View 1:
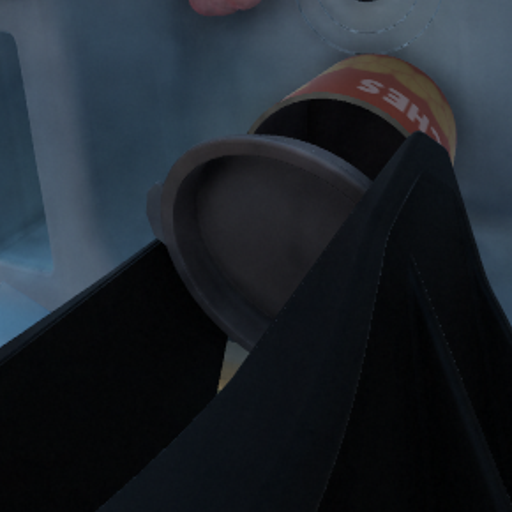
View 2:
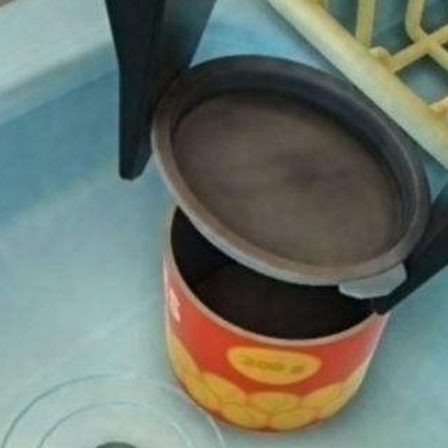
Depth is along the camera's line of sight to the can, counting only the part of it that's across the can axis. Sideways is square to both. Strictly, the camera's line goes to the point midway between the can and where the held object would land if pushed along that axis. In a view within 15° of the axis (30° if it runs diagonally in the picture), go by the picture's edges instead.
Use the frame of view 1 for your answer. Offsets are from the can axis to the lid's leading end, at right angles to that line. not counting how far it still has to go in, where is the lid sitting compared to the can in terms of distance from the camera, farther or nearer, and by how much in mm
nearer, 3.0 mm
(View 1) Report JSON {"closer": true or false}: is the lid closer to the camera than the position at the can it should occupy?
{"closer": true}
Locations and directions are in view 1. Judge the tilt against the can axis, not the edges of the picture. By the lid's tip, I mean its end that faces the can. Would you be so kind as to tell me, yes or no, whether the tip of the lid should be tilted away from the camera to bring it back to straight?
Yes
